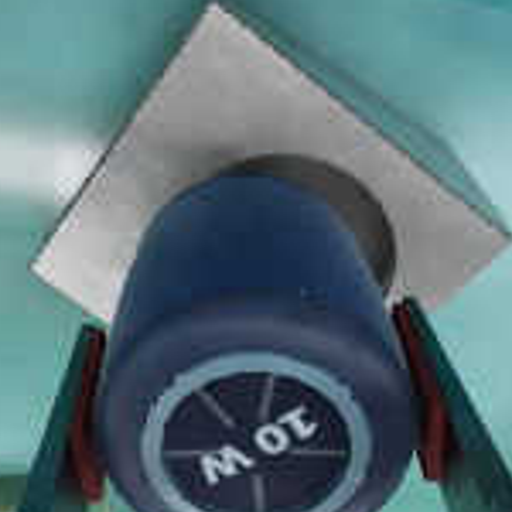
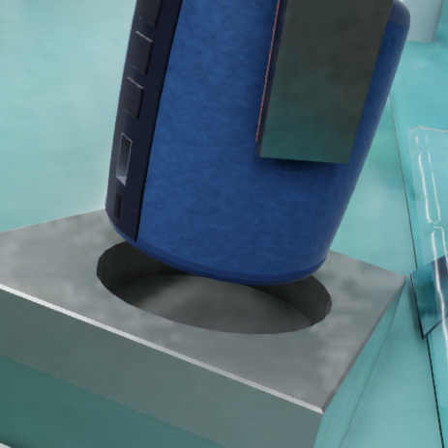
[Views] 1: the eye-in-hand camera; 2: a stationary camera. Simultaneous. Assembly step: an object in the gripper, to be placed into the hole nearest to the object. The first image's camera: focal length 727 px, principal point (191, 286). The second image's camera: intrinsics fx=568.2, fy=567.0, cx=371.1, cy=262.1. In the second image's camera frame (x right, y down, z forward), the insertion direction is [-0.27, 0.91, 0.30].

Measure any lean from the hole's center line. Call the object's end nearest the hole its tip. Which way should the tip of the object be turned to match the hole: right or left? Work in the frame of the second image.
Right

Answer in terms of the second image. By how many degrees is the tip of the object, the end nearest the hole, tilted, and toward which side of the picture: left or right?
3° to the left

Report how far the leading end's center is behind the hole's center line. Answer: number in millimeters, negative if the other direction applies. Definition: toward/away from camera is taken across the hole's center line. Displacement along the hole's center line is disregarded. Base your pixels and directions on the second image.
+10.8

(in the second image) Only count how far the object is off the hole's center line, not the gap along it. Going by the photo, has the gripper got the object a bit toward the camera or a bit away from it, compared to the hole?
A bit away from the camera, 10.8 mm.

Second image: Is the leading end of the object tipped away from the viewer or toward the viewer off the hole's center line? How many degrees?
8 deg away
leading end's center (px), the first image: (245, 279)
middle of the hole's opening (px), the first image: (282, 261)
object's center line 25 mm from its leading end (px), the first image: (247, 314)
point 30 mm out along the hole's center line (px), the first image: (275, 302)
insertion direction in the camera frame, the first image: [0.18, -0.45, 0.87]
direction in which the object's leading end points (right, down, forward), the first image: [0.04, -0.44, 0.90]
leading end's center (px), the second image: (221, 227)
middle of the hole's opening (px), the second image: (221, 278)
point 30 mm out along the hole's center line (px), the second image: (239, 193)
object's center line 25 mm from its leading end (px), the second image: (239, 161)
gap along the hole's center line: 14.0 mm
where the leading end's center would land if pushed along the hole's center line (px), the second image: (214, 264)
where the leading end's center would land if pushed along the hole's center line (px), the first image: (250, 261)
